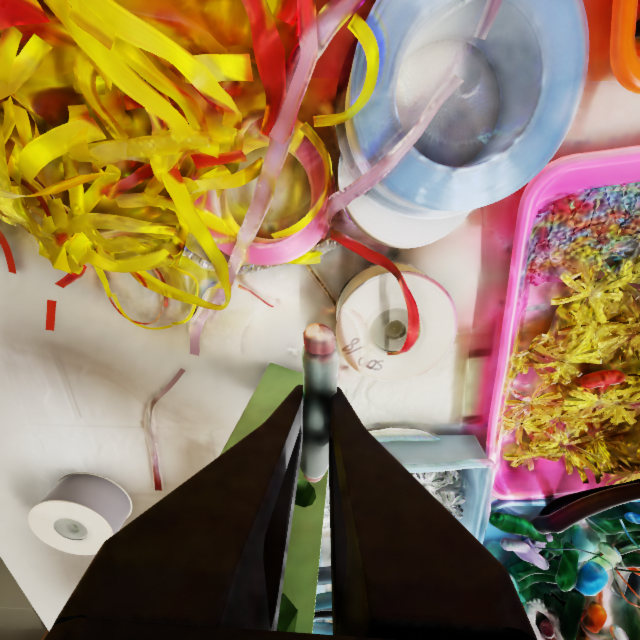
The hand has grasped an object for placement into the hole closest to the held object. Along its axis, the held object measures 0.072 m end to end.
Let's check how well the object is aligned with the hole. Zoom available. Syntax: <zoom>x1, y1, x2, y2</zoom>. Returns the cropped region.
<zoom>220, 360, 390, 530</zoom>
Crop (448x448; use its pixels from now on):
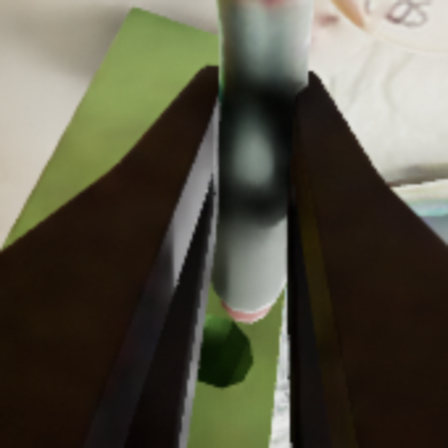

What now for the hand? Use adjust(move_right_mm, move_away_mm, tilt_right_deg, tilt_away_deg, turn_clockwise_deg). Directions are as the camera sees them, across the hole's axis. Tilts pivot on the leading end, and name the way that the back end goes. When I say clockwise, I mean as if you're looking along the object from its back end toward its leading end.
adjust(-1.6, -0.7, 14, 9, 0)
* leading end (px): (246, 307)
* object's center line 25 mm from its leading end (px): (251, 194)
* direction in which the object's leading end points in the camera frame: [-0.04, 0.89, 0.45]
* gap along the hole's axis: 10.8 mm
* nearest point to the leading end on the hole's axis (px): (236, 305)
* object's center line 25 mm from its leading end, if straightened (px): (297, 192)
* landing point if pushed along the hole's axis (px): (226, 351)
